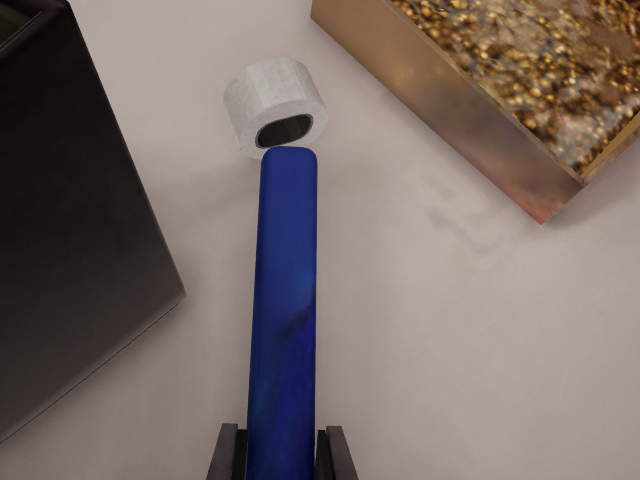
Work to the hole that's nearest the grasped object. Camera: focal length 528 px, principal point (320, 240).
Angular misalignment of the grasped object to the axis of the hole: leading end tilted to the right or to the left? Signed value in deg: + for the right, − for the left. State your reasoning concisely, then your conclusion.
Leading end at (289, 150)
50 mm back along its center line: (284, 292)
If it were straight, that would be at (345, 281)
The difference has a component of 60.0 px to the left
At about 3.26 px/mm, that's 60.0 / 3.26 = 18.4 mm
Its back end leans asin(18.4 / 50) = 22° that way, so its leading end points to the right
So: 22
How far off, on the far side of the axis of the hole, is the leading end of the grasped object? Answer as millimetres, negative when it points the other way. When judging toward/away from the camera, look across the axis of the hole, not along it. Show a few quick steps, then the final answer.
Leading end at (289, 150), hole at (284, 131)
Gap along the axis ≈ 9.4 mm
Pushed straight in, it lands at (280, 128)
Its miss has a component of 4.8 px nearer to the camera
Scale that way ≈ 1.58 px/mm
Offset = 4.8 / 1.58 = 3.0 mm
So: -3.0
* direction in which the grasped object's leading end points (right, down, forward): [0.01, -0.93, 0.36]
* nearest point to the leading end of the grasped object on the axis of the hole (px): (293, 153)
